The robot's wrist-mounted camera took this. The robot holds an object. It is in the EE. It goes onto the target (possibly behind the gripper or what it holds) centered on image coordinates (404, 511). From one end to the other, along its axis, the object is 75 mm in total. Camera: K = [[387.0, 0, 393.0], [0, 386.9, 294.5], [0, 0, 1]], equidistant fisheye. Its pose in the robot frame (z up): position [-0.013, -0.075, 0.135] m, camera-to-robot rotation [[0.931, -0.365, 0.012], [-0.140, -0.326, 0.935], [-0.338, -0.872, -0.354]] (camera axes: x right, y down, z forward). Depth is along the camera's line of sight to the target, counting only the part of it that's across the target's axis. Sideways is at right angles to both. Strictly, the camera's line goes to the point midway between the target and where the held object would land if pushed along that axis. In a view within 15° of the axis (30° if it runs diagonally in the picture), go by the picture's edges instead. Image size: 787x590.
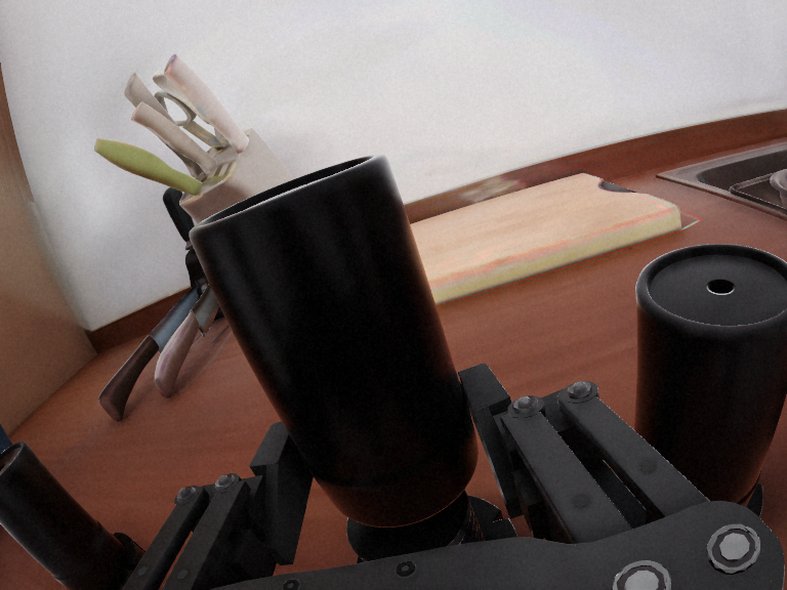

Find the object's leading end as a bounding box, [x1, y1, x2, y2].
[326, 407, 479, 528]
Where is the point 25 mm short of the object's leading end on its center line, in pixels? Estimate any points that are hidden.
[369, 394]
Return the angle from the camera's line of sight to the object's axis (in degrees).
43
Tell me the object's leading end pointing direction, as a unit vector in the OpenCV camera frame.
[0.29, 0.87, 0.40]
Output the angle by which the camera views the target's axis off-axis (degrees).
39
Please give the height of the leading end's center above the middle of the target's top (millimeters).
11.4
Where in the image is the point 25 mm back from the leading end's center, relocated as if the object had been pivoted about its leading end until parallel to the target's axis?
[365, 392]
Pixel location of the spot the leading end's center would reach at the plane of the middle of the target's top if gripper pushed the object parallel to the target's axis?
[412, 485]
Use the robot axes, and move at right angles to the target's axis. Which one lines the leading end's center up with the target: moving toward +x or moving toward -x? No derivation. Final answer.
-x
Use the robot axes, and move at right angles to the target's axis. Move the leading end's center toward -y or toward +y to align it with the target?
-y
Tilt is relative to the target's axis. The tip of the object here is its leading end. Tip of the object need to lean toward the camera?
Yes
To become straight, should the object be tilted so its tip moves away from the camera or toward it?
It should be tilted so its tip moves toward the camera.
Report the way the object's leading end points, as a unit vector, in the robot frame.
[-0.04, 0.05, -1.00]
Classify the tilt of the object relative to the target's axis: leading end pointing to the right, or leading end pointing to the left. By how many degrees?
2° left
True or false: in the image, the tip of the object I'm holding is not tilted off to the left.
False
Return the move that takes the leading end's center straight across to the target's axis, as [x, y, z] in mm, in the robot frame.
[-4.1, -8.5, 0.0]
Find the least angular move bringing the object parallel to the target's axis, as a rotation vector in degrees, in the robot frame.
[-3, -2, 0]
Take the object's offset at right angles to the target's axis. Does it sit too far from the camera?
Yes.
